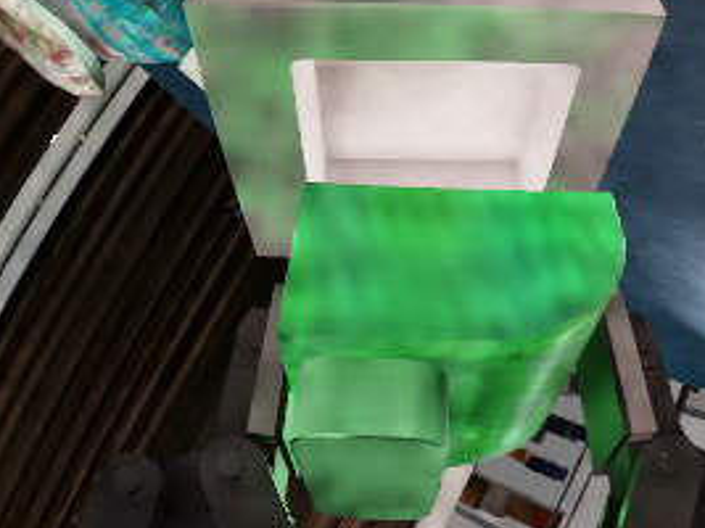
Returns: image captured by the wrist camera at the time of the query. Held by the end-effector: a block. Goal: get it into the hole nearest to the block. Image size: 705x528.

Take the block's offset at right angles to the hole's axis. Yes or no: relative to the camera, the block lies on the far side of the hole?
Yes

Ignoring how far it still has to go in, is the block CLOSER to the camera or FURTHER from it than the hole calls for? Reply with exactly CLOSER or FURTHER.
FURTHER

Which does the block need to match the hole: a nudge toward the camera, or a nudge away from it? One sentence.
It needs a nudge toward the camera.

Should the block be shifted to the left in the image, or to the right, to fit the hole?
It should be shifted to the left.

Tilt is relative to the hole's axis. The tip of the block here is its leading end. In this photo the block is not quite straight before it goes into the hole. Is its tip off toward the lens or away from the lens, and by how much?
Away from the lens, 8°
